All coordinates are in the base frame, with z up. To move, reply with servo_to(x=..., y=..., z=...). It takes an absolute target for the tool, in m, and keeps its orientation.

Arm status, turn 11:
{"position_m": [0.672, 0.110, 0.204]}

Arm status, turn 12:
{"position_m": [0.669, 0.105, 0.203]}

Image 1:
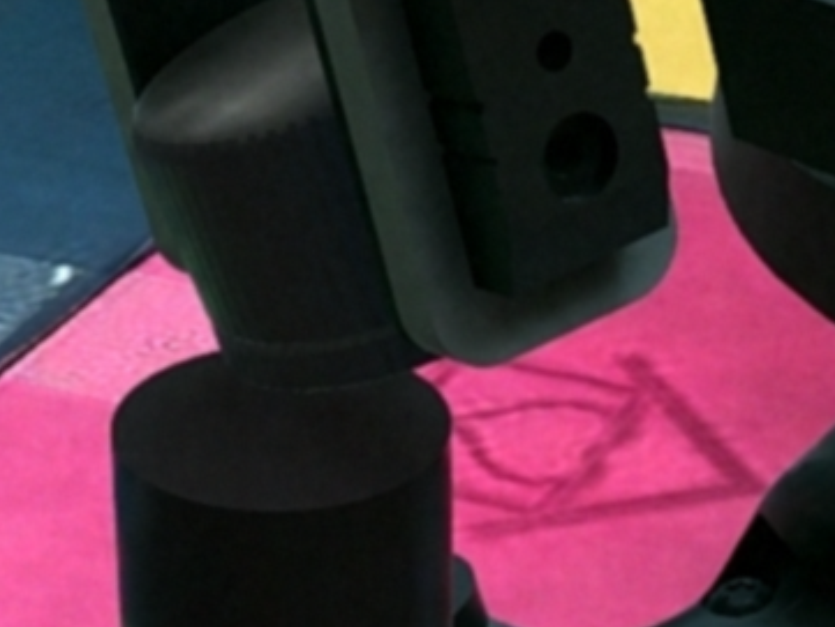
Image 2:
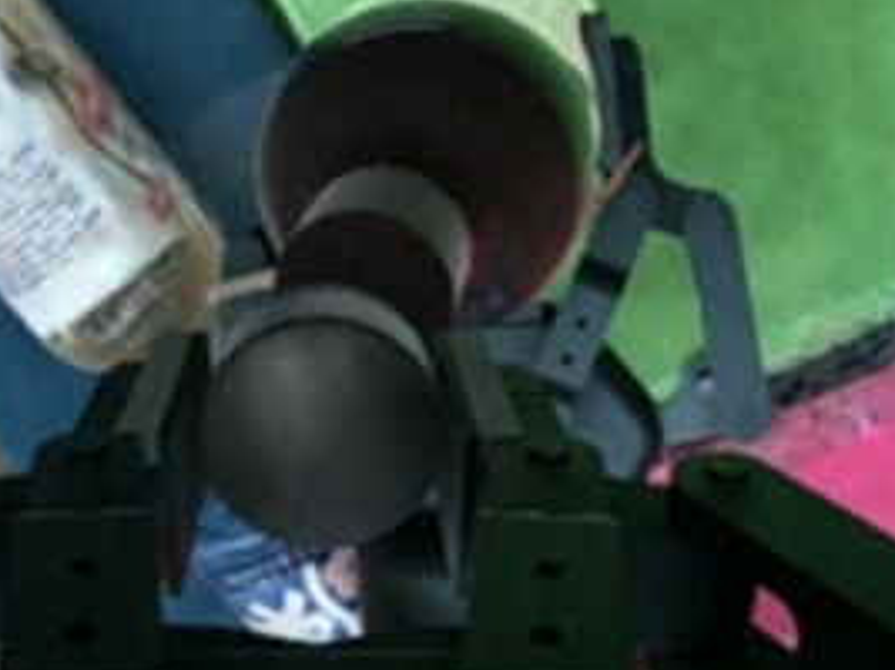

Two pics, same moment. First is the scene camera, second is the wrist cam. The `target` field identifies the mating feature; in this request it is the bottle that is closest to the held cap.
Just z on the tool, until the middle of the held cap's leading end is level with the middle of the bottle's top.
servo_to(x=0.669, y=0.105, z=0.193)
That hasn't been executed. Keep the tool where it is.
servo_to(x=0.669, y=0.105, z=0.203)
